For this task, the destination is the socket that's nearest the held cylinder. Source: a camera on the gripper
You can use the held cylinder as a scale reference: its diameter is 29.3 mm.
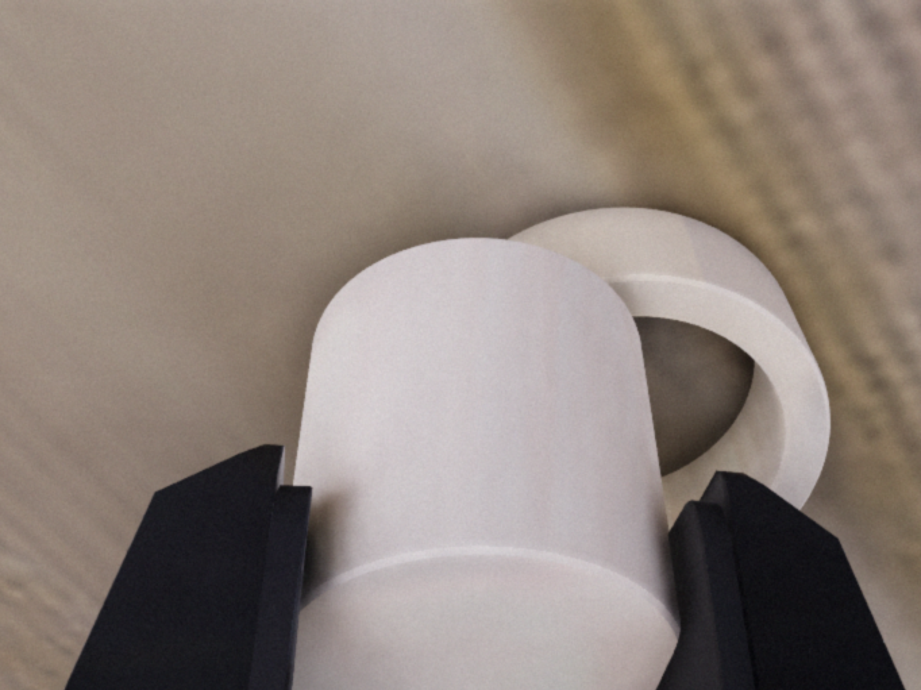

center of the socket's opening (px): (624, 457)
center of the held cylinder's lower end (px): (476, 365)
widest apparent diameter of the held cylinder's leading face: 329 px
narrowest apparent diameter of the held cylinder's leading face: 234 px
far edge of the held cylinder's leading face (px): (497, 469)
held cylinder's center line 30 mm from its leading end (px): (478, 663)
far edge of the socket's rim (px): (633, 574)
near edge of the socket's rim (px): (613, 319)
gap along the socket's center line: 5.9 mm
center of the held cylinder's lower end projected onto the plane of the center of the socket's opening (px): (475, 330)

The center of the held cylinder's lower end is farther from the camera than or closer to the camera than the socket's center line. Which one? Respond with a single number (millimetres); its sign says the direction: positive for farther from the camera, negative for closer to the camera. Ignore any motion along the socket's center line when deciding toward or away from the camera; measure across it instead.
-17.2

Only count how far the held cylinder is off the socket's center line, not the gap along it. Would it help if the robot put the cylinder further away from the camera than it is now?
Yes

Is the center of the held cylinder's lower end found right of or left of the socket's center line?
left

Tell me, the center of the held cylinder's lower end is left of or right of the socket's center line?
left

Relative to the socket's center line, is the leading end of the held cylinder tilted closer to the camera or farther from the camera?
closer

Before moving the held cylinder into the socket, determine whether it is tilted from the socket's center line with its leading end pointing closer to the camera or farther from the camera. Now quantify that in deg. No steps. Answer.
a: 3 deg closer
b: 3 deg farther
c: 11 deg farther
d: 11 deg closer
d

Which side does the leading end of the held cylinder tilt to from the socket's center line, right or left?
right
